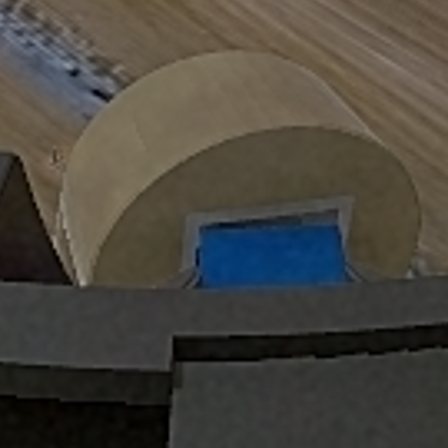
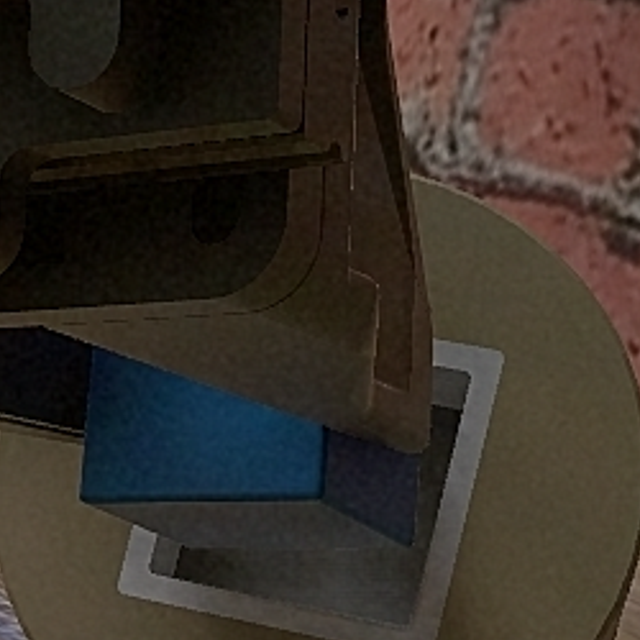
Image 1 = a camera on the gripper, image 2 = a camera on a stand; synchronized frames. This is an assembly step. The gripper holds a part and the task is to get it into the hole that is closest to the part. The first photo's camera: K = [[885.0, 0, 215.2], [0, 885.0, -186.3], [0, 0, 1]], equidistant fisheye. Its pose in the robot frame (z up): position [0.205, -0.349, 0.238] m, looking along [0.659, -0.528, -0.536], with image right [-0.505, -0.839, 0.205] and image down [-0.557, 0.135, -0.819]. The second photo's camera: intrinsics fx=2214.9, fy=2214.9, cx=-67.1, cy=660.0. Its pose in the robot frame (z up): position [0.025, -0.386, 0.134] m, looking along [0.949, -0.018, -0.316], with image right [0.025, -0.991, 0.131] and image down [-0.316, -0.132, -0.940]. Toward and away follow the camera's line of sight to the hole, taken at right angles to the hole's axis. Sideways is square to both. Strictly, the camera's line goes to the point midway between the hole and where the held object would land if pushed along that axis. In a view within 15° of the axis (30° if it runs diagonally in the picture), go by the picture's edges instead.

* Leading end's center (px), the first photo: (271, 274)
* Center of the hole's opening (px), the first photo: (263, 274)
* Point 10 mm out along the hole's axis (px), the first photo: (281, 305)
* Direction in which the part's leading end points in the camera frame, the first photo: [0.01, -0.23, 0.97]
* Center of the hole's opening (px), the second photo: (308, 473)
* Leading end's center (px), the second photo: (308, 430)
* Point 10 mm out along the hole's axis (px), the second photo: (300, 449)
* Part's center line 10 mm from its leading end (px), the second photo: (269, 407)
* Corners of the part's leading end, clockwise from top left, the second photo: (207, 318), (434, 304), (416, 549), (187, 549)
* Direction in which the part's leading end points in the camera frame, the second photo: [0.53, 0.14, 0.84]
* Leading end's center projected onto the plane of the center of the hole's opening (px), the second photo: (311, 441)
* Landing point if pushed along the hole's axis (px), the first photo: (263, 260)

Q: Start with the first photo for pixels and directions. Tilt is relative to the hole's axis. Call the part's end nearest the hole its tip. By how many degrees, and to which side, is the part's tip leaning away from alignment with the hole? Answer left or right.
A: 18 degrees, right

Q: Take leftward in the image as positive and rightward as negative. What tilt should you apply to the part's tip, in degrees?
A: 18°

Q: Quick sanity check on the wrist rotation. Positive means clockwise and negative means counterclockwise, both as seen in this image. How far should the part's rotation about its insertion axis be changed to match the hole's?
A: 9°

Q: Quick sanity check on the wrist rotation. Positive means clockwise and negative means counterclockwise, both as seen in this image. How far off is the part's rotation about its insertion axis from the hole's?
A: -9°

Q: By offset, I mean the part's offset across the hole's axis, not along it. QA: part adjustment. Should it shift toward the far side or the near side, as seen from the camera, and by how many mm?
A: Far side, 3.3 mm

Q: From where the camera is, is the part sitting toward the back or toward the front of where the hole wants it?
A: front

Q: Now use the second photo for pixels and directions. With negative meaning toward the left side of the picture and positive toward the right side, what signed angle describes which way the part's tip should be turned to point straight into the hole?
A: -18°

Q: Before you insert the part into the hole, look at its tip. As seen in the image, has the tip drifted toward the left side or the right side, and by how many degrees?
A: The right side, 18 degrees
